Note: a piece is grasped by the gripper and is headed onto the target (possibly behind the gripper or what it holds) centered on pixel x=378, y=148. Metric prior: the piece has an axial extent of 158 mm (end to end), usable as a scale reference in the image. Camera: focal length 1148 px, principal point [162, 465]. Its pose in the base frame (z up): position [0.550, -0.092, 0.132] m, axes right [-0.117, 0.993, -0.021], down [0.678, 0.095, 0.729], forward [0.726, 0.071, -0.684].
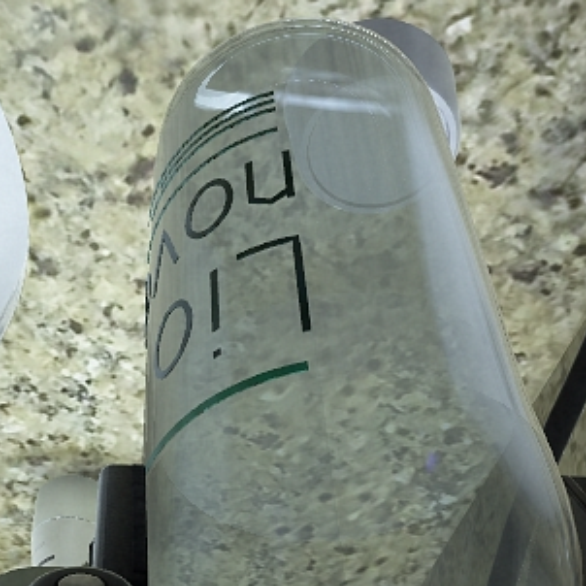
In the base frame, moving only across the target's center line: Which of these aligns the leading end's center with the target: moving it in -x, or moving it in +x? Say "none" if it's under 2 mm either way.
none
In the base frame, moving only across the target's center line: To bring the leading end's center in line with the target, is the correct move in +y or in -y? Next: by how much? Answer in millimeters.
+y, 17.6 mm
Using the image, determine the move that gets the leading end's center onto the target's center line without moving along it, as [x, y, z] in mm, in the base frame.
[1.2, 17.6, 0.0]
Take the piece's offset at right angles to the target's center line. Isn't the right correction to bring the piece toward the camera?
No
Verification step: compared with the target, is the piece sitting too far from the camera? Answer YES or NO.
NO
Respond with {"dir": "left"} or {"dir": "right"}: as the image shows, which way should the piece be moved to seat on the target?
{"dir": "right"}
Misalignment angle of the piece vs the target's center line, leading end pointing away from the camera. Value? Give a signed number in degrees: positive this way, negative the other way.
-1
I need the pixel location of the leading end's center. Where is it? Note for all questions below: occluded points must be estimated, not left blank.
[295, 143]
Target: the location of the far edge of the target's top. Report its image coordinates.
[386, 215]
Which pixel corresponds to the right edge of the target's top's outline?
[461, 131]
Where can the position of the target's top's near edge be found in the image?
[369, 74]
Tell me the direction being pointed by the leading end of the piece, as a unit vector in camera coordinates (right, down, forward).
[0.00, -0.74, 0.67]
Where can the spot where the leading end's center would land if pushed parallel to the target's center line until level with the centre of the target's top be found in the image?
[294, 133]
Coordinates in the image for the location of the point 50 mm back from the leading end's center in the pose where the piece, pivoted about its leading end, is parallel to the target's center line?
[312, 300]
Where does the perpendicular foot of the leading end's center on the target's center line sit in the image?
[380, 158]
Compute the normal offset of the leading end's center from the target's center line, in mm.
17.7 mm
